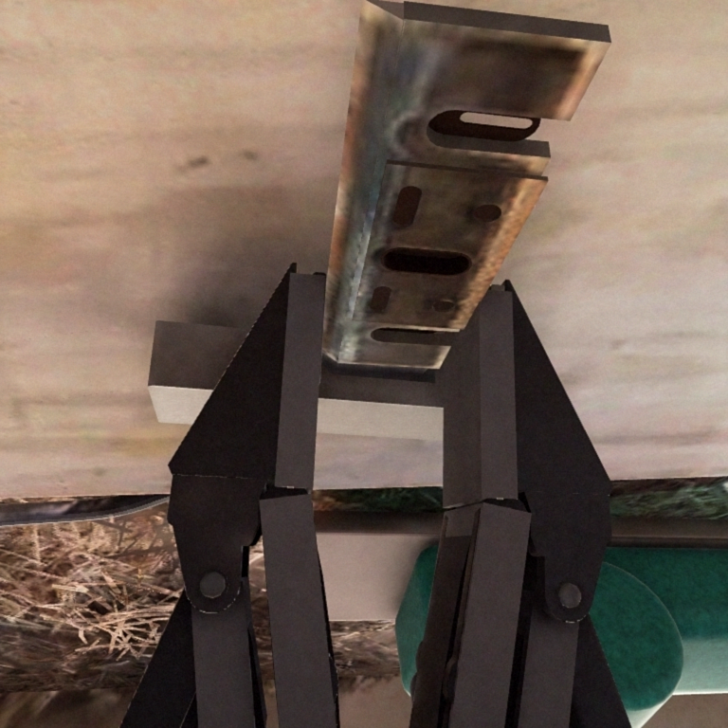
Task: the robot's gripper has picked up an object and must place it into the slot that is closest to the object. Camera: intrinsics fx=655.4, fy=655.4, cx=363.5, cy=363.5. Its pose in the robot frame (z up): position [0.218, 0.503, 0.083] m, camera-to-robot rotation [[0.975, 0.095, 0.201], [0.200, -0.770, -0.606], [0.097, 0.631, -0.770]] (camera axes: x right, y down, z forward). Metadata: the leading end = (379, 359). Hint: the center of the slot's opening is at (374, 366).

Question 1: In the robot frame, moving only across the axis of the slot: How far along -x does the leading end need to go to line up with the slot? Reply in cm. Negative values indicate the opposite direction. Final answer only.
-0.04
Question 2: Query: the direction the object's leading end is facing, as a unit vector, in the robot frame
[0.10, -0.89, -0.44]
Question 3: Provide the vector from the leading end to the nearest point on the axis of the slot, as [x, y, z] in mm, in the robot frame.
[0.4, 0.2, -0.3]
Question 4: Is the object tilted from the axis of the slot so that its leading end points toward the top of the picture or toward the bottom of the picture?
down
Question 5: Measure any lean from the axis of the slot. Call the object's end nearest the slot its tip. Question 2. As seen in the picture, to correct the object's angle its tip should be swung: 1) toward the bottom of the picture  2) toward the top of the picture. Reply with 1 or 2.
2
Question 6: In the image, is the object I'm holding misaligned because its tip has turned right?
Yes
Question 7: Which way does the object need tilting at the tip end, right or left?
Left
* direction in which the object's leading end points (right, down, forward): [-0.12, 0.42, 0.90]
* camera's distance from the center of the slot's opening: 14.7 cm
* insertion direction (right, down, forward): [-0.22, 0.30, 0.93]
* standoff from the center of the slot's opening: 0.60 cm
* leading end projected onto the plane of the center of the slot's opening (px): (372, 367)
